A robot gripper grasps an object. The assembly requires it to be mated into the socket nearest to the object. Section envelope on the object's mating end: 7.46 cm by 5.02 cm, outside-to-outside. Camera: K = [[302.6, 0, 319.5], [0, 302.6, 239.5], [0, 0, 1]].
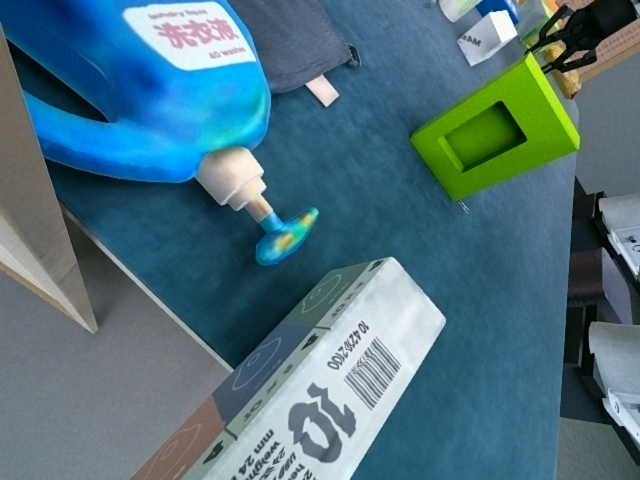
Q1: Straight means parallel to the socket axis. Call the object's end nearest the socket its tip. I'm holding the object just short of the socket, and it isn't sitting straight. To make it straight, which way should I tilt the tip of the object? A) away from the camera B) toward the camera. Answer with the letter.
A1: A
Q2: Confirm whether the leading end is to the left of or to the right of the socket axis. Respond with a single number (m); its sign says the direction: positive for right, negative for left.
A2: -0.0070
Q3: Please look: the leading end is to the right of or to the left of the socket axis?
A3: Left
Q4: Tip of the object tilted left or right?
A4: Right
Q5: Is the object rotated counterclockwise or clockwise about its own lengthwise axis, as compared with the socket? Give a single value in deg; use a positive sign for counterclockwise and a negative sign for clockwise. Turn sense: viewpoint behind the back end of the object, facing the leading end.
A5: 2
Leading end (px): (382, 291)
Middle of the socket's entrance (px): (479, 140)
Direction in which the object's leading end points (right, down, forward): [0.64, -0.61, 0.46]
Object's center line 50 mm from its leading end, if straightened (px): (344, 354)
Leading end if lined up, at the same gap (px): (391, 297)
